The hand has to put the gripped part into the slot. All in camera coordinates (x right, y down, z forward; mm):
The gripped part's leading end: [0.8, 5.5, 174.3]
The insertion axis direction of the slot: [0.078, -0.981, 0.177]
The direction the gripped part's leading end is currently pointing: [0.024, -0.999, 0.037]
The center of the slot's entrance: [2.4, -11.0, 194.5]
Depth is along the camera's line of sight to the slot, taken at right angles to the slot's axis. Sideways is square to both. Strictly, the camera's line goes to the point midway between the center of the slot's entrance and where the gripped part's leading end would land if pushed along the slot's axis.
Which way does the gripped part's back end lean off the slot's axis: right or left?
Right
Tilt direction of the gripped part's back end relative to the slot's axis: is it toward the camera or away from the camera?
Away
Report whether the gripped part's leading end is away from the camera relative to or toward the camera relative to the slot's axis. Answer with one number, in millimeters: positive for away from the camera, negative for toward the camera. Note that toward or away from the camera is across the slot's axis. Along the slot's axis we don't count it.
-16.9
